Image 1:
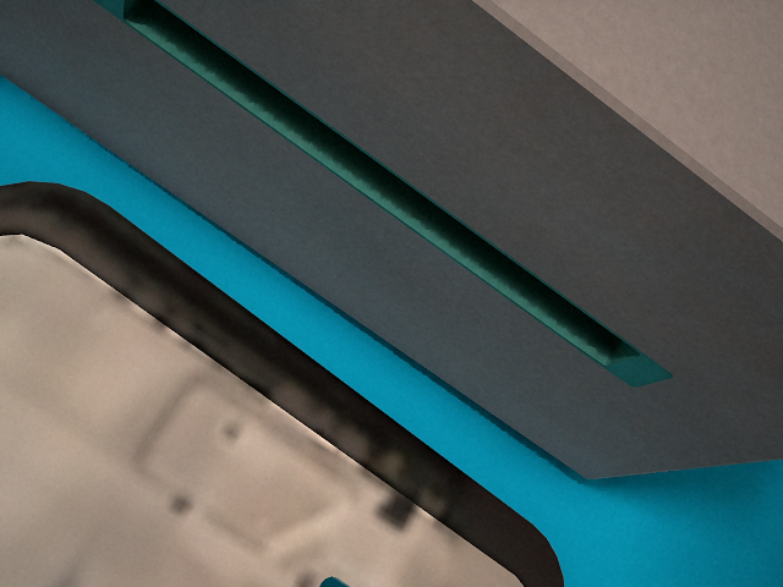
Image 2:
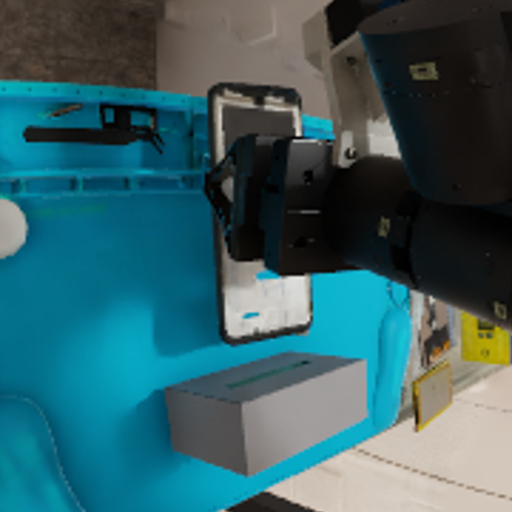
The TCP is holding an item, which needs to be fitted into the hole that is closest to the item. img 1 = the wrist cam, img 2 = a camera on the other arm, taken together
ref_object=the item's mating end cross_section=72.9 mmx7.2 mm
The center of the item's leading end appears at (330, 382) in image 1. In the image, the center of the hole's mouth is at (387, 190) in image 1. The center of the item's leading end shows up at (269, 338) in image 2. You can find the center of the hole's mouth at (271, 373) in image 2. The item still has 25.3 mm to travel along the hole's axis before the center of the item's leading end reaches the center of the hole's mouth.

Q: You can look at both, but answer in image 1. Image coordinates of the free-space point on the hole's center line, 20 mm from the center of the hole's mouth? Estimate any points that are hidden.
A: (300, 323)
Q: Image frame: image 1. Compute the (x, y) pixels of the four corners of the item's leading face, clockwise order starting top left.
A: (65, 168), (565, 546), (526, 541), (54, 190)
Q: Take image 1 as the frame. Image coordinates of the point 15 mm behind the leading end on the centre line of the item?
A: (250, 513)
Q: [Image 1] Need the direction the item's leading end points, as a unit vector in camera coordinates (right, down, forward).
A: [0.47, -0.78, 0.42]
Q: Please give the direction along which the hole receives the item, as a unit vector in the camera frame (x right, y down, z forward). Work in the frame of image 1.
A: [0.47, -0.78, 0.41]
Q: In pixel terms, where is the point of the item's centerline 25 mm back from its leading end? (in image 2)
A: (266, 300)
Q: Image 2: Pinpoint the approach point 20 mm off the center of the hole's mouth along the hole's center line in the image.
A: (269, 344)
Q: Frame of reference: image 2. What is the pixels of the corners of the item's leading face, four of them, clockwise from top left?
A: (225, 346), (303, 330), (309, 331), (231, 347)
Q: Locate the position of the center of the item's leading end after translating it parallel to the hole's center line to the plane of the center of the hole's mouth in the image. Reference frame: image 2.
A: (272, 375)
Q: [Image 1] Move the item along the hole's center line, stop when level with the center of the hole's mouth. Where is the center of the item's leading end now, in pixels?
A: (441, 201)
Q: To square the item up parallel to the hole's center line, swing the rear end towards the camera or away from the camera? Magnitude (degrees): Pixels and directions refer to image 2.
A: 1 degree away
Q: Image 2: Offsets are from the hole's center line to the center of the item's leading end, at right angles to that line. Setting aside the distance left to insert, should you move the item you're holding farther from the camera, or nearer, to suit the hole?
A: Farther
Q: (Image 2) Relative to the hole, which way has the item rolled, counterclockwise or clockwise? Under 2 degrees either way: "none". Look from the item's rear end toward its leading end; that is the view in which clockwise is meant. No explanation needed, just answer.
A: Clockwise
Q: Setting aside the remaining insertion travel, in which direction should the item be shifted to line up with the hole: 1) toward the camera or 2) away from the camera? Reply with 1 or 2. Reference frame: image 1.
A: 2
